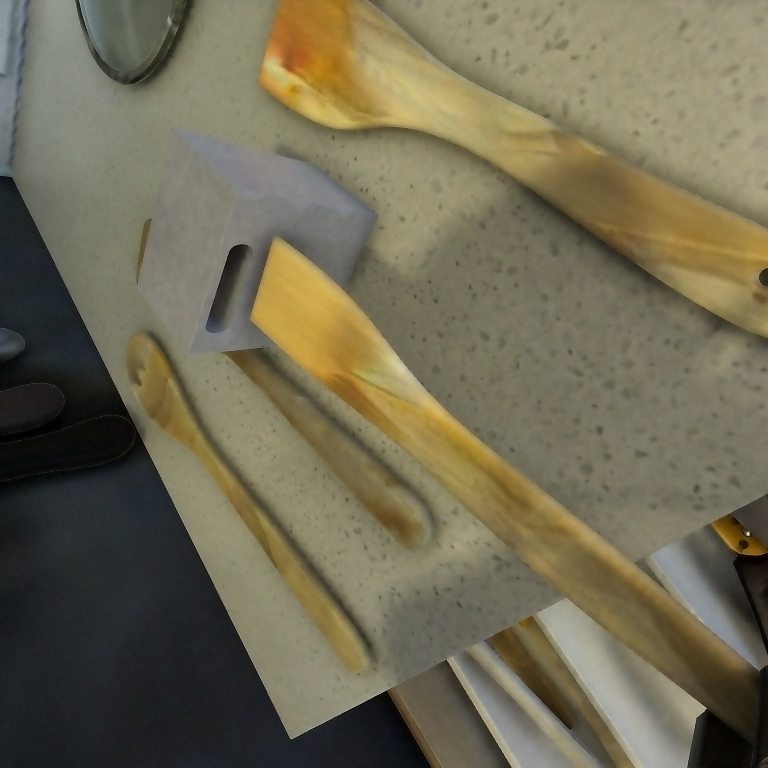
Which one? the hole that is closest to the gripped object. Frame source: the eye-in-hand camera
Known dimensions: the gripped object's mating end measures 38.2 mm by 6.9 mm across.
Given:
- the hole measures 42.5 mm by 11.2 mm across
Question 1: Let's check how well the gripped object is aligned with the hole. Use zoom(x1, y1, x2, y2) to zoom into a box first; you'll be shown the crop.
zoom(40, 140, 510, 610)
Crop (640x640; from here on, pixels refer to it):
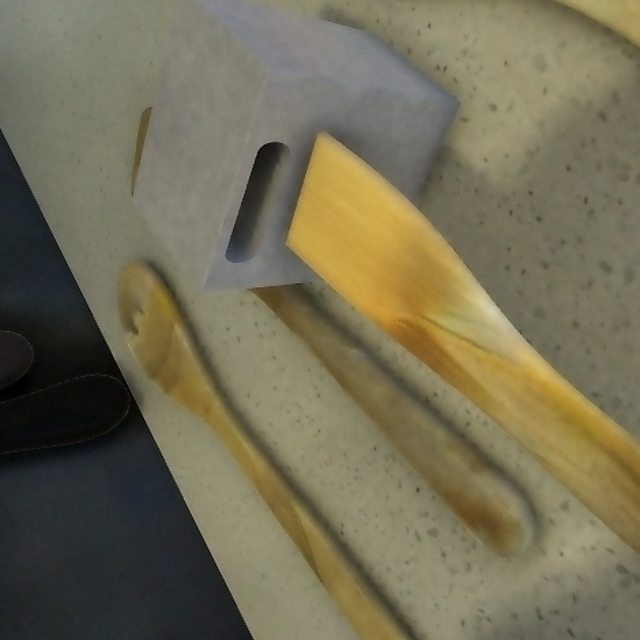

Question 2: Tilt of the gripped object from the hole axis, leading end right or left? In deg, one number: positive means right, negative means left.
-5

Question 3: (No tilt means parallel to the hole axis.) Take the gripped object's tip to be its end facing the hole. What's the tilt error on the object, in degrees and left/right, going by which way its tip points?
5° left

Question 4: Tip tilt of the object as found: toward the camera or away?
As found, the tip is tilted 2° away from the camera.

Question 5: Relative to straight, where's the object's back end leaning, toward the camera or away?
It's leaning toward the camera.

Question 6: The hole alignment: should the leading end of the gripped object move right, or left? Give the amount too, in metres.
0.014 m left

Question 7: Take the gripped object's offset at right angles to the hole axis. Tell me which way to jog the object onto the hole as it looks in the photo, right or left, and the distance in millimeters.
Left, 14 millimeters
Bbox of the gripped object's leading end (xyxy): [281, 130, 329, 244]
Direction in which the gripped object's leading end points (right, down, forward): [-0.69, -0.58, 0.43]
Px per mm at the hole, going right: 3.4
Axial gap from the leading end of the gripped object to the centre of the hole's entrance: 0.004 m
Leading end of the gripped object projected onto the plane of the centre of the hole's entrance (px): x=297, y=182
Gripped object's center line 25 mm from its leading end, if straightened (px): x=351, y=239
